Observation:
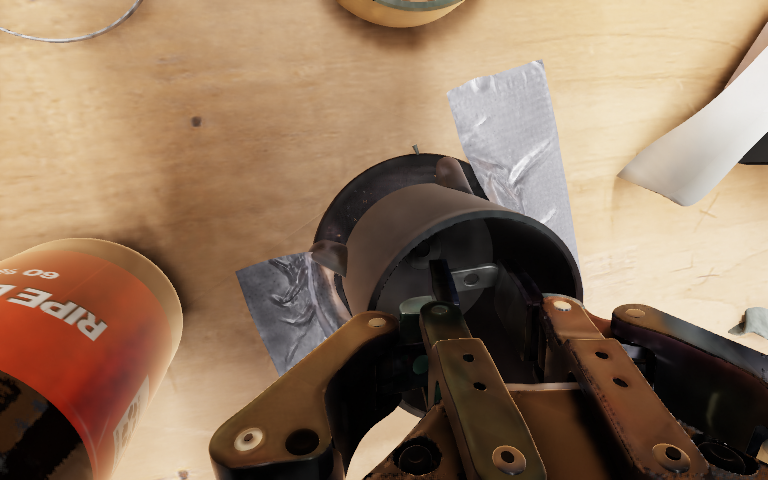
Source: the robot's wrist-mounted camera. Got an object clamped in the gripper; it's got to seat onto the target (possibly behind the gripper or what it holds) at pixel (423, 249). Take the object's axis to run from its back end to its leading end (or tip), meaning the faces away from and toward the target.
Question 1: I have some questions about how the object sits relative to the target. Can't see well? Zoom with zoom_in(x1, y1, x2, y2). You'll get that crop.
zoom_in(400, 180, 560, 340)
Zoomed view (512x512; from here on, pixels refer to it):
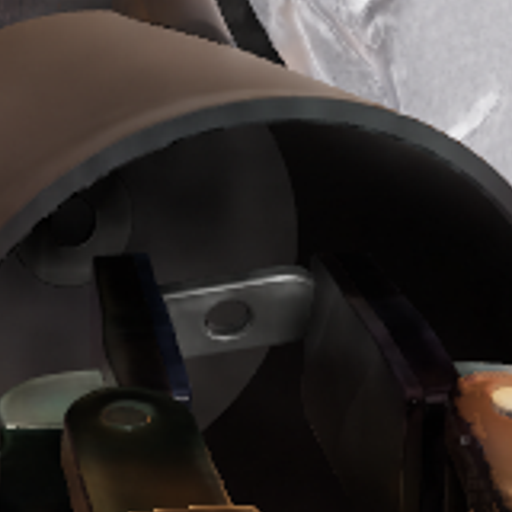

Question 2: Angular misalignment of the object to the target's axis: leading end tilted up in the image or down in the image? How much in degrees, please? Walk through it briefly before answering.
Leading end at (223, 306)
10 mm back along its center line: (238, 353)
If it were straight, that would be at (257, 334)
The difference has a component of 18.9 px down in the image
At about 8.0 px/mm, that's 18.9 / 8.0 = 2.4 mm
Its back end leans asin(2.4 / 10) = 14° that way, so its leading end points up in the image
So: up, 14°

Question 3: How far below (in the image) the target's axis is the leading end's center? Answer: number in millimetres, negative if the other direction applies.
2.0

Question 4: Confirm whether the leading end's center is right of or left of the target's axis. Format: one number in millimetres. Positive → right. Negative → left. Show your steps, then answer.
Leading end at (223, 306), target at (74, 223)
Gap along the axis ≈ 33.8 mm
Pushed straight on, it lands at (133, 233)
Its miss has a component of 59.1 px right
Scale that way ≈ 6.5 px/mm
Offset = 59.1 / 6.5 = 9.1 mm
So: 9.1

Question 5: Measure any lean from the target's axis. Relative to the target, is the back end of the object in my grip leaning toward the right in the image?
No

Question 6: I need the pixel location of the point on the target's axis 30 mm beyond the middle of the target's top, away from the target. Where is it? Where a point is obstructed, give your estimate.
(144, 286)

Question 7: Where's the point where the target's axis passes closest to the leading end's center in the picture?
(155, 296)
